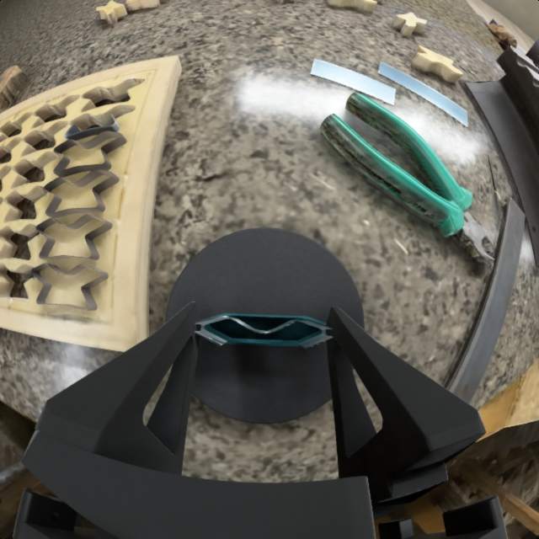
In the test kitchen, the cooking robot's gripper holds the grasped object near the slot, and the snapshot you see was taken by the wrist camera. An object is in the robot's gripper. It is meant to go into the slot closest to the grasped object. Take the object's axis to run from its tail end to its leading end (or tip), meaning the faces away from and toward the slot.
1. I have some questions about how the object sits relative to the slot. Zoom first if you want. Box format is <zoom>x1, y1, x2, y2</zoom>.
<zoom>120, 230, 340, 450</zoom>
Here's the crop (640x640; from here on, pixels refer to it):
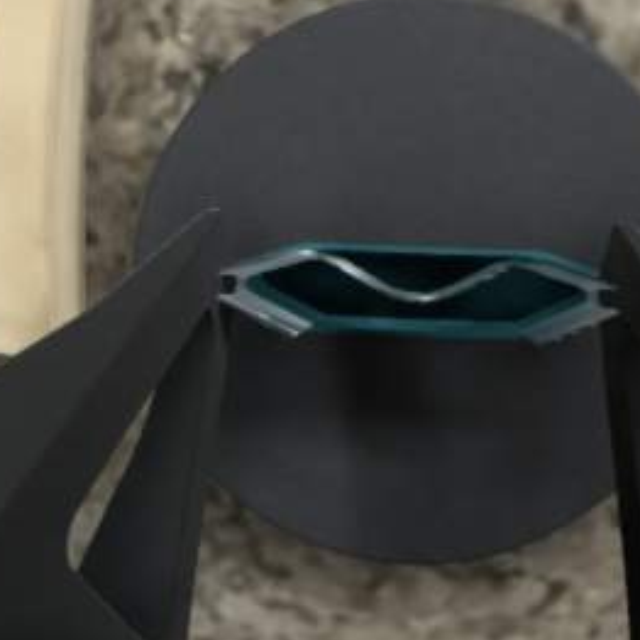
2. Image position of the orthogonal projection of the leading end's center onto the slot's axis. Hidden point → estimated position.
(425, 294)
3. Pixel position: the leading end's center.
(416, 295)
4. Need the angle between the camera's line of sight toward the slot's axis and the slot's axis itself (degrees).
8
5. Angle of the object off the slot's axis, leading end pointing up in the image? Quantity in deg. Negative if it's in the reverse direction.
-6
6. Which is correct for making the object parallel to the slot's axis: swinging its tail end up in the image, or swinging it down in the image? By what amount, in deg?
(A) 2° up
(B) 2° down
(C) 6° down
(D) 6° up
C
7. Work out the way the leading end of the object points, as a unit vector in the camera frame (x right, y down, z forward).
[-0.03, 0.21, 0.98]
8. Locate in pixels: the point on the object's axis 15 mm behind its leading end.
(417, 298)
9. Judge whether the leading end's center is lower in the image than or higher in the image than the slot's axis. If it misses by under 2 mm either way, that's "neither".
neither
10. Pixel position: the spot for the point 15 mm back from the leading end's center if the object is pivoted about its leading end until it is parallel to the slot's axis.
(418, 308)
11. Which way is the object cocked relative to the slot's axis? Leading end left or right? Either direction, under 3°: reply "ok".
ok
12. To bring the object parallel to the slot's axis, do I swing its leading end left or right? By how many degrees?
1° left
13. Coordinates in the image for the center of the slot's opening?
(424, 292)
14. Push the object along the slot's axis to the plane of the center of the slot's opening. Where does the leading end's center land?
(416, 294)
